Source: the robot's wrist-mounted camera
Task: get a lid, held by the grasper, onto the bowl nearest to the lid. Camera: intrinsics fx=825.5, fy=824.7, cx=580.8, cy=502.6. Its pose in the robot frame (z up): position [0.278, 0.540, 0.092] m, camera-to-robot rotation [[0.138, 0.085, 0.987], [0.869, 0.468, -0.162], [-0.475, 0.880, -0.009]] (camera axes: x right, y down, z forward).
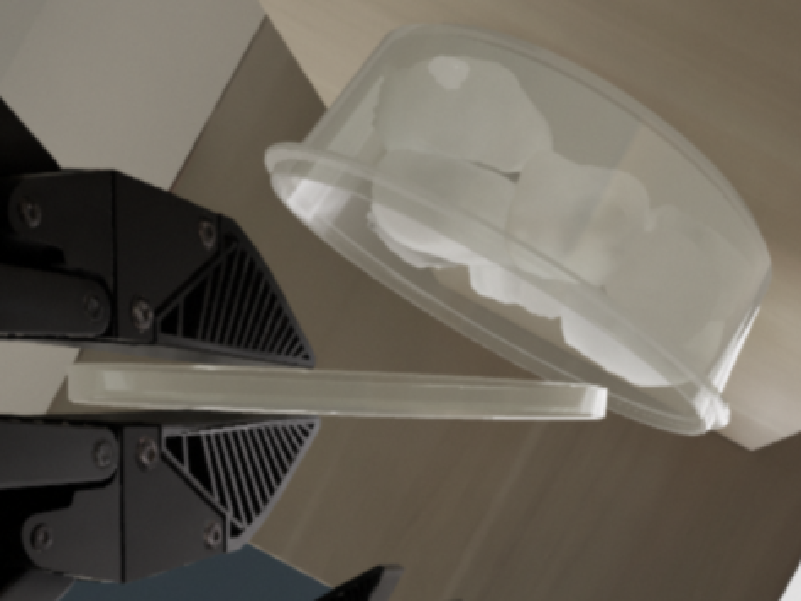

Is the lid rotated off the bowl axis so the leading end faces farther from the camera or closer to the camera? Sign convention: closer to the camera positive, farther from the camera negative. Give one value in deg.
1
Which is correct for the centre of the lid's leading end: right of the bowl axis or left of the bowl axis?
left
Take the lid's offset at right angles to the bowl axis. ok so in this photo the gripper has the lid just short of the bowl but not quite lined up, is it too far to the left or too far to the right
too far to the left
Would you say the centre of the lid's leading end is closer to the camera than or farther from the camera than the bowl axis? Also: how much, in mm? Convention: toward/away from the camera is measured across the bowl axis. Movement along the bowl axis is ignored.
Hard to tell from this view: probably between 5.0 mm farther and 19.0 mm farther. I'd look again from closer, or from another side.
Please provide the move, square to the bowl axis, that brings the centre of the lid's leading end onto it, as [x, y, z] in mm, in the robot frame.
[2.4, 29.7, 0.0]
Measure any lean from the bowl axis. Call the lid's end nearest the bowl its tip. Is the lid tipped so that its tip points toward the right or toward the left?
Its tip points toward the left.
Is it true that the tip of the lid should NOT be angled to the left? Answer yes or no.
yes
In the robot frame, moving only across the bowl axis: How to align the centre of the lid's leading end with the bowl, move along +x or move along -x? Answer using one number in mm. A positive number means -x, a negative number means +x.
-2.4
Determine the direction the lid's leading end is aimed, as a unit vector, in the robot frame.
[-0.20, -0.41, -0.89]
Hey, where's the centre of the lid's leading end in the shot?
[358, 378]
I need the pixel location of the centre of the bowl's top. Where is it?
[496, 320]
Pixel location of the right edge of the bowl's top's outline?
[694, 437]
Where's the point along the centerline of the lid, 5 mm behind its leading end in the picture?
[358, 394]
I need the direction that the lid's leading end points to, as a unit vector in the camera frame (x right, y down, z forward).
[0.04, -0.99, -0.12]
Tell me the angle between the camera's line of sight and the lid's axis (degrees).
89°
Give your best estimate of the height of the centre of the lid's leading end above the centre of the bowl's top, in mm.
35.9 mm
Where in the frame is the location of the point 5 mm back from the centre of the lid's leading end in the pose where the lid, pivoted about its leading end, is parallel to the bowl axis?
[350, 392]
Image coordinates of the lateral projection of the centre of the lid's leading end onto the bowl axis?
[440, 422]
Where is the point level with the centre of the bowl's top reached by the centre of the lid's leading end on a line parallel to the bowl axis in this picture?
[413, 277]
